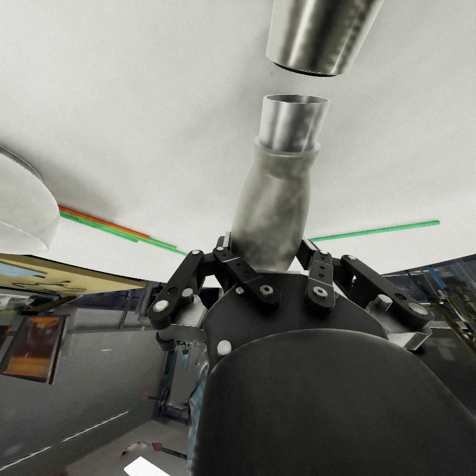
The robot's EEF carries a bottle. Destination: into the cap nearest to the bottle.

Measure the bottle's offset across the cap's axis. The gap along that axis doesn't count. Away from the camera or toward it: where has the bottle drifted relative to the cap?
Toward it

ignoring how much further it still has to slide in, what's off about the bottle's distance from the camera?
it's too close

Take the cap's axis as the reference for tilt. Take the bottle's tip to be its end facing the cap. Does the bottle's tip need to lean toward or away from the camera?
It needs to lean toward the camera.

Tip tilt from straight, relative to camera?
9° away from the camera.

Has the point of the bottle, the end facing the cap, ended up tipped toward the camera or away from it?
Away from it

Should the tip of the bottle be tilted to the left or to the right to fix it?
The tip should be tilted to the right.

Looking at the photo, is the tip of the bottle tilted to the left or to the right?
To the left.

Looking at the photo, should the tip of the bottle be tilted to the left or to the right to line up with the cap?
To the right.
